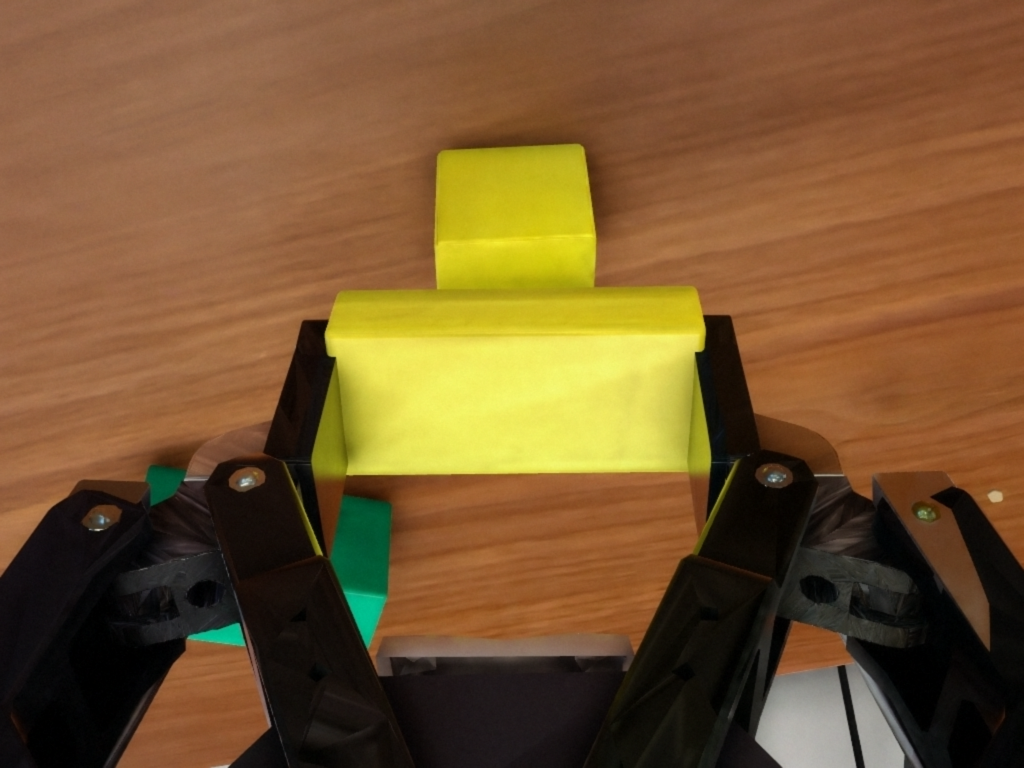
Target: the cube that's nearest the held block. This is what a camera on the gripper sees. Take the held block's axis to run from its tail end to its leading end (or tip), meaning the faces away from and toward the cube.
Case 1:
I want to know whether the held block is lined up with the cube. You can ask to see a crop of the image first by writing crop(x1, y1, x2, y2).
crop(230, 60, 810, 640)
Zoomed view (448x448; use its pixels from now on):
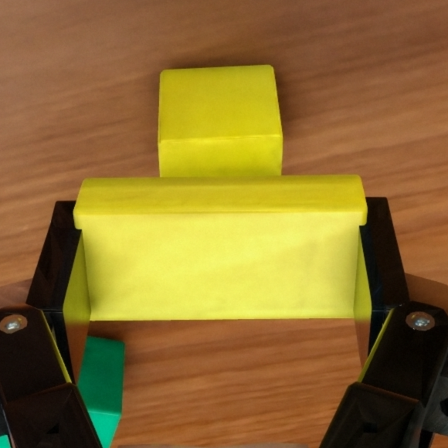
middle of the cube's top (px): (220,186)
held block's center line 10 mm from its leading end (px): (221,255)
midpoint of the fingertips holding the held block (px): (222,222)
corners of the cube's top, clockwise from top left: (153,140), (283,133), (281,228), (163,234)
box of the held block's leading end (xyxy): [82, 172, 360, 284]
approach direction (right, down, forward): [-0.04, -0.69, 0.72]
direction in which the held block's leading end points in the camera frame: [0.02, -0.54, 0.84]
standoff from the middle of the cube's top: 15.5 mm
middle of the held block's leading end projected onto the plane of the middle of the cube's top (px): (219,186)
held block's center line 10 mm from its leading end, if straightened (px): (224,262)

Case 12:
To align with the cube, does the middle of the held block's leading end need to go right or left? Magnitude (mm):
0.2 mm right

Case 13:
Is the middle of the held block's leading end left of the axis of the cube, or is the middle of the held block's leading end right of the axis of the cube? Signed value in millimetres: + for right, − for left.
-0.2

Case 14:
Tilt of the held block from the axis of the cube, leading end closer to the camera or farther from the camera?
farther

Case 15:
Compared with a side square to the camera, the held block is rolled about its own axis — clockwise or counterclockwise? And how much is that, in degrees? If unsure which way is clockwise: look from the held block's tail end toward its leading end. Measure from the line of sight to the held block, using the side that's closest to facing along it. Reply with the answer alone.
2.7° counterclockwise

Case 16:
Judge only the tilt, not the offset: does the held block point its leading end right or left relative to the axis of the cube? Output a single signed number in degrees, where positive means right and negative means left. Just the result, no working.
2.6

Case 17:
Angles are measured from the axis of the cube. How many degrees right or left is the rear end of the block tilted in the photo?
2.6° left.
